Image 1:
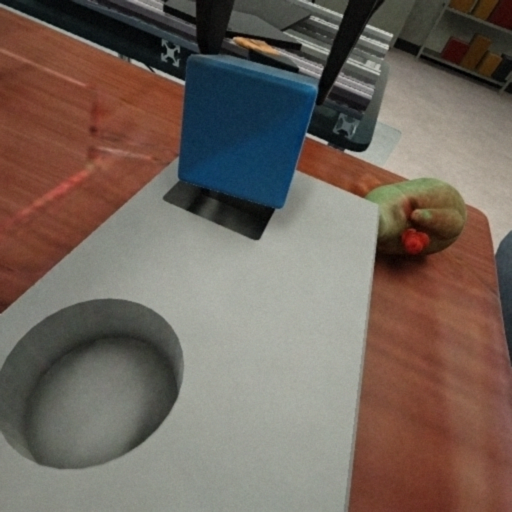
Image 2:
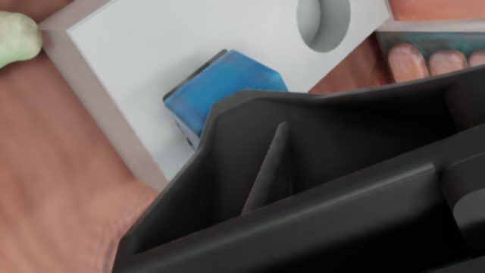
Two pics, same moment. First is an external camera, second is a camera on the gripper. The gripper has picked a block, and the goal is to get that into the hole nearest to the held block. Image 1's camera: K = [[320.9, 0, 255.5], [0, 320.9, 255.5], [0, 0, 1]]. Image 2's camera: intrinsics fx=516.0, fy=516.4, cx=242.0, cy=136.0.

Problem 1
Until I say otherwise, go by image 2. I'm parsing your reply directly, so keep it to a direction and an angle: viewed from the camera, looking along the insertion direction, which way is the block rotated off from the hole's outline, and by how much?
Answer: counterclockwise 5°
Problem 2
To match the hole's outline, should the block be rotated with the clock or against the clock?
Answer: with
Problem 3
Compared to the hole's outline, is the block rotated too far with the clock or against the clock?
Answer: against
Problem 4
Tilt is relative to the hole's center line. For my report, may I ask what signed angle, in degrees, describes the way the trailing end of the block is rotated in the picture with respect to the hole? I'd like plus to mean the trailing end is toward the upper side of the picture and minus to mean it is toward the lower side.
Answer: -13°
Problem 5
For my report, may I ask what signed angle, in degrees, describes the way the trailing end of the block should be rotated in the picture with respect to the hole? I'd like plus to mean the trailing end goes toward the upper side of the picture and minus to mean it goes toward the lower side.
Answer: +13°
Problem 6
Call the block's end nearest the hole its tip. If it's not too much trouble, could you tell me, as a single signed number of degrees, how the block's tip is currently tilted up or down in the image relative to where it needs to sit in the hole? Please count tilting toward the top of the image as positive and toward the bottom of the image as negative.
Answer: +13°
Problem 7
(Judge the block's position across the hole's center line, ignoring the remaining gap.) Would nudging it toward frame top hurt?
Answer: Yes
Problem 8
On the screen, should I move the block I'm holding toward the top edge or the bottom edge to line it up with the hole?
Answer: bottom
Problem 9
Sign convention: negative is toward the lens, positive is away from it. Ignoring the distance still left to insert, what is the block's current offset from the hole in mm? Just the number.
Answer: -2.7
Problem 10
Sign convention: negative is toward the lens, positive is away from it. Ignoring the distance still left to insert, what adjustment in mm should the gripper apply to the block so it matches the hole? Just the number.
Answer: 2.7
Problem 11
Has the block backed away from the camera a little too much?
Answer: No
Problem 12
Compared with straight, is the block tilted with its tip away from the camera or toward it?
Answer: It's tilted with its tip away from the camera.
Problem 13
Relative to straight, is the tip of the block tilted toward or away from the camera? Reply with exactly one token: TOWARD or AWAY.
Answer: AWAY
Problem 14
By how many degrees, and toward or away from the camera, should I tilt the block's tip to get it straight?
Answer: 4 degrees, toward the camera.
